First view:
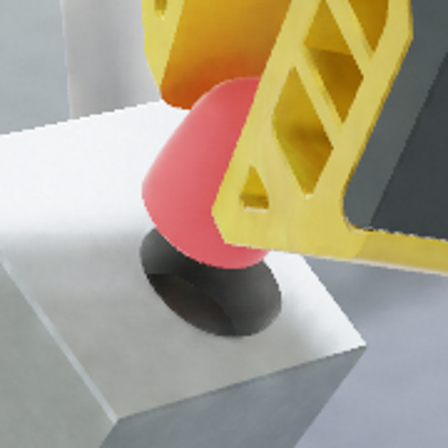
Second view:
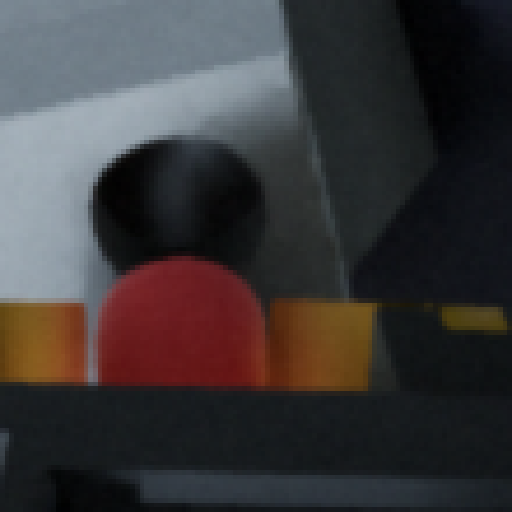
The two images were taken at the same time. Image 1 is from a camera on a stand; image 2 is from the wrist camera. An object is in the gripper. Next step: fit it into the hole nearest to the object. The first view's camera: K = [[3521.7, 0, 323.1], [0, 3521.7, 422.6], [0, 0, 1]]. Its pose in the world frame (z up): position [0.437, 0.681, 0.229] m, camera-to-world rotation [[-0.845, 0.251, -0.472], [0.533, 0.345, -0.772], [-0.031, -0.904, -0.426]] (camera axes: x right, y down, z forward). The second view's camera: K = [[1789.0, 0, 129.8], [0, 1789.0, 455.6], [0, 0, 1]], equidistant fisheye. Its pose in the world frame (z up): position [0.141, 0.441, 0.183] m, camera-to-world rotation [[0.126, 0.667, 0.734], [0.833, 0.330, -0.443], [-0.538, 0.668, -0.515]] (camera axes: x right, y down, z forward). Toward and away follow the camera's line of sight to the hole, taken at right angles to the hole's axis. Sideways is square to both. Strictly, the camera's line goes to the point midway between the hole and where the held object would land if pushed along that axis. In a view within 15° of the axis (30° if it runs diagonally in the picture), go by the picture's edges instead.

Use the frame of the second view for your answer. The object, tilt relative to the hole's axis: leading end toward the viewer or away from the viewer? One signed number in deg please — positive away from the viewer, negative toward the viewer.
0

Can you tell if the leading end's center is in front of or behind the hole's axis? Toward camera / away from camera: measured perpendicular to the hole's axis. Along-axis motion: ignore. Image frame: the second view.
behind
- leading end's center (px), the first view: (205, 215)
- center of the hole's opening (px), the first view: (211, 276)
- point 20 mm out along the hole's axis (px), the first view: (289, 162)
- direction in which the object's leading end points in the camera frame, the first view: [-0.45, 0.61, 0.65]
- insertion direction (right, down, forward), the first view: [-0.45, 0.60, 0.66]
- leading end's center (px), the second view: (181, 328)
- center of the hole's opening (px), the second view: (178, 216)
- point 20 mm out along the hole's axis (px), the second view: (180, 319)
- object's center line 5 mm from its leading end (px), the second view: (180, 356)
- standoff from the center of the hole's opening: 11 mm
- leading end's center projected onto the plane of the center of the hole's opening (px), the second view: (180, 272)
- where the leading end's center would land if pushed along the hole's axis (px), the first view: (164, 278)
